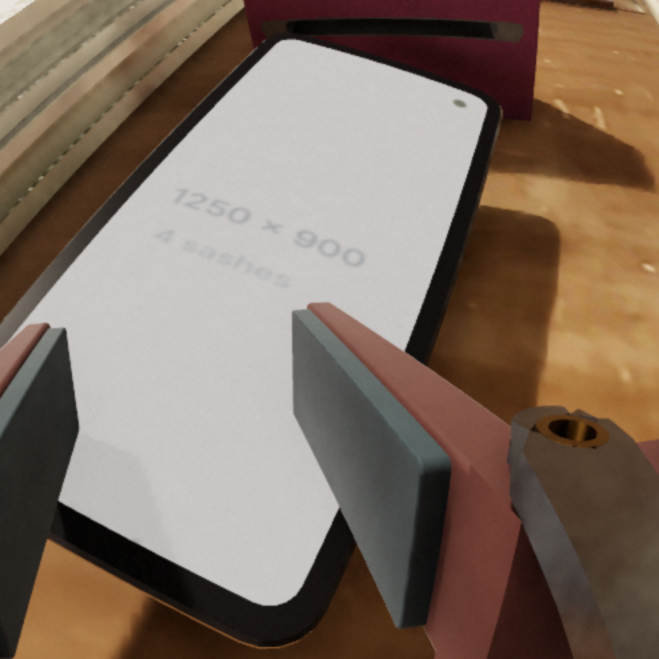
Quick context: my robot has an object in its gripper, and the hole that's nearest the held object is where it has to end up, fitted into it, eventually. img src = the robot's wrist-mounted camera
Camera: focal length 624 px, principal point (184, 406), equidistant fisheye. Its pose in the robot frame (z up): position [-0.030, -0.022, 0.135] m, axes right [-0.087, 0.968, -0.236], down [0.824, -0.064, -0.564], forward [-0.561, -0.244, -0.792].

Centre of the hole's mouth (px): (391, 26)
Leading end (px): (388, 65)
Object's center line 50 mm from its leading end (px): (344, 133)
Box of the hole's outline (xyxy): [284, 21, 498, 39]
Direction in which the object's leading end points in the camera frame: [0.48, -0.77, 0.42]
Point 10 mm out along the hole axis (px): (390, 35)
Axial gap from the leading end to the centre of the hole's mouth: 37.7 mm
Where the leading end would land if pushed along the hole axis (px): (390, 26)
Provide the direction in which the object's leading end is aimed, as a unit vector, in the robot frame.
[-0.91, 0.41, -0.01]
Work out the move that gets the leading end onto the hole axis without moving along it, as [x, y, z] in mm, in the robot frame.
[0.1, 0.3, 0.0]
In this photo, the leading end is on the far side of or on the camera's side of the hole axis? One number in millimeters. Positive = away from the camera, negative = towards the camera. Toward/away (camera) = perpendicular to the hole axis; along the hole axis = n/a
0.0
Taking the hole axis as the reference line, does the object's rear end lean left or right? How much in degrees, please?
Left, 12.8°
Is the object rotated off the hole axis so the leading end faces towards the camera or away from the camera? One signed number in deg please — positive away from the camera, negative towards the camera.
-0.7
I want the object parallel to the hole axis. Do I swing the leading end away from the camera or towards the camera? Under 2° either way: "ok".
ok
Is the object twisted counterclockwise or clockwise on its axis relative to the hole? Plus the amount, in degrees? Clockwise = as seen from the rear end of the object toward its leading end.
Clockwise, 12.9°
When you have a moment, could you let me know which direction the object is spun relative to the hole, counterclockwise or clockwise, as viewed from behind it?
Clockwise
